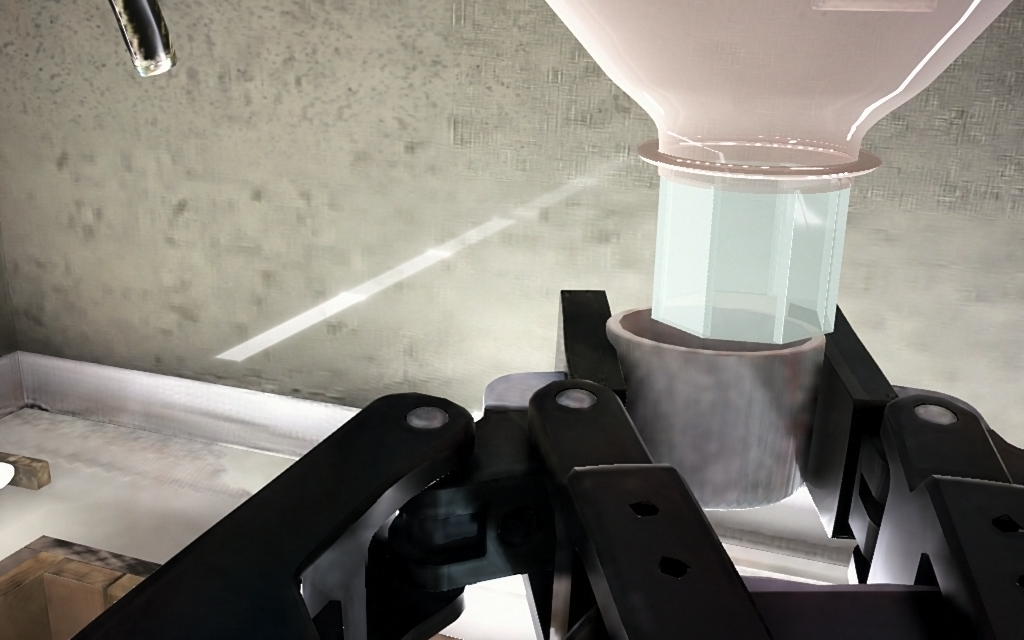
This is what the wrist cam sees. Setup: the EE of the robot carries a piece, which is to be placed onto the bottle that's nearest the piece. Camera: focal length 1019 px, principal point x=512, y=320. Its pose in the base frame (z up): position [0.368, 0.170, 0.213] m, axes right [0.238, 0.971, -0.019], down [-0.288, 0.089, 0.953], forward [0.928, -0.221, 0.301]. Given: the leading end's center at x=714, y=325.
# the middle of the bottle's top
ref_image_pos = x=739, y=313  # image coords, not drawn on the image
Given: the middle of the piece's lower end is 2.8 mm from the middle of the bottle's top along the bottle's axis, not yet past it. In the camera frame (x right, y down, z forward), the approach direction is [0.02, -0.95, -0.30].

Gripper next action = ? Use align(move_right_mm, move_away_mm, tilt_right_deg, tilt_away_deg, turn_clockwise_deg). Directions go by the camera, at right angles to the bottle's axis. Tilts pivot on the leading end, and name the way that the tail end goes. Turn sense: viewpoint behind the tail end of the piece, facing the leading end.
align(3.5, -2.3, 0, 4, 0)
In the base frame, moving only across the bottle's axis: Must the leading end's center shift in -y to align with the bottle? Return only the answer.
no
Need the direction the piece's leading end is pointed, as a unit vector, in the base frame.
[0.07, 0.01, -1.00]
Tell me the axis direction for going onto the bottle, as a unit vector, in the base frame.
[0.00, 0.00, -1.00]
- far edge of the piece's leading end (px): x=717, y=302
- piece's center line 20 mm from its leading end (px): x=703, y=451
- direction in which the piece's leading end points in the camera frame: [0.04, -0.97, -0.24]
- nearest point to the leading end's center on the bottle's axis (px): x=738, y=332
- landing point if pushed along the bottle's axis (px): x=716, y=307
